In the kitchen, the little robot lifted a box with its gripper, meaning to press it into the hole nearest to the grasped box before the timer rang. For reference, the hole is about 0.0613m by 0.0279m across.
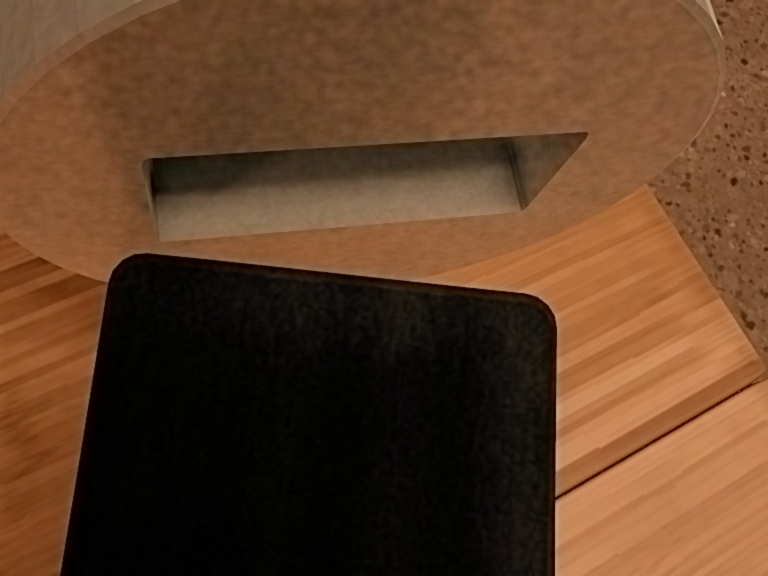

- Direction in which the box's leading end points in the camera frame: [0.07, -0.96, 0.27]
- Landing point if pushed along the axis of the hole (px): (320, 208)
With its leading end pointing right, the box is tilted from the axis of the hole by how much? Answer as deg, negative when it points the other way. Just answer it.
13
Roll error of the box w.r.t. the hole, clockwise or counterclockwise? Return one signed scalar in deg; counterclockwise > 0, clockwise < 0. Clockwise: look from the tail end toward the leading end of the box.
5
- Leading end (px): (333, 292)
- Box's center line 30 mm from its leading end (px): (315, 501)
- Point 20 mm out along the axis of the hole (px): (386, 318)
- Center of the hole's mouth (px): (363, 189)
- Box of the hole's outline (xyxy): [140, 131, 592, 242]
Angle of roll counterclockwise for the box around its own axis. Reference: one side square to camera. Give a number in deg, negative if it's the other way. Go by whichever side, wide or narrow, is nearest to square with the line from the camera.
-2
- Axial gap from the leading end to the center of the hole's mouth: 13.6 mm
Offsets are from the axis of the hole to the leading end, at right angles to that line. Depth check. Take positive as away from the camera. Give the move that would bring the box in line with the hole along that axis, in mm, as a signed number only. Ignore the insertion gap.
-4.3
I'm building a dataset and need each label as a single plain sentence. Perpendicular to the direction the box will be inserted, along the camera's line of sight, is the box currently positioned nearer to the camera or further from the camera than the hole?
It is positioned further from the camera.
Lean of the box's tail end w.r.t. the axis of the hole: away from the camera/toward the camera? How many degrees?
Away, 1 deg
